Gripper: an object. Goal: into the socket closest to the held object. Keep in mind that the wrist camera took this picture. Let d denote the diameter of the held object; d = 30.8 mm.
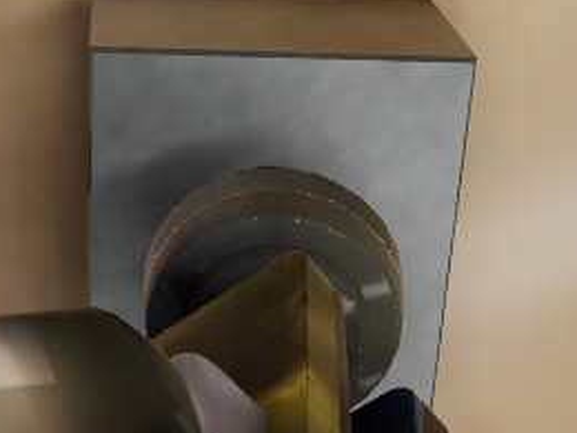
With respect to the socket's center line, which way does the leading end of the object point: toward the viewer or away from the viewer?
Toward

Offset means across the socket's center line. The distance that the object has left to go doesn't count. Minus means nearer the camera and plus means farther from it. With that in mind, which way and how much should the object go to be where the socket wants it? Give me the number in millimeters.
+8 mm

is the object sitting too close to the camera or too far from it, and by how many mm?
too close to the camera, 8 mm

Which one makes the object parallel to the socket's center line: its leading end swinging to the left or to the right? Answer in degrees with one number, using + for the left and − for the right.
+6

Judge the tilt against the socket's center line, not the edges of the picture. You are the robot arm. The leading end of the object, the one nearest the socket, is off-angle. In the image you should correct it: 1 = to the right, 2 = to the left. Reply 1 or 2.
2
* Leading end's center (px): (273, 284)
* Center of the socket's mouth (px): (268, 280)
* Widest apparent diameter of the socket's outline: 245 px
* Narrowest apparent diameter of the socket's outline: 218 px
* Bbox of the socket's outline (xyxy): [146, 166, 390, 386]
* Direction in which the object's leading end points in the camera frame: [0.03, -0.47, 0.88]
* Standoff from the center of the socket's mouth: 17 mm
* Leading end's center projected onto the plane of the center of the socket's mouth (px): (260, 228)
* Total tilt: 7°
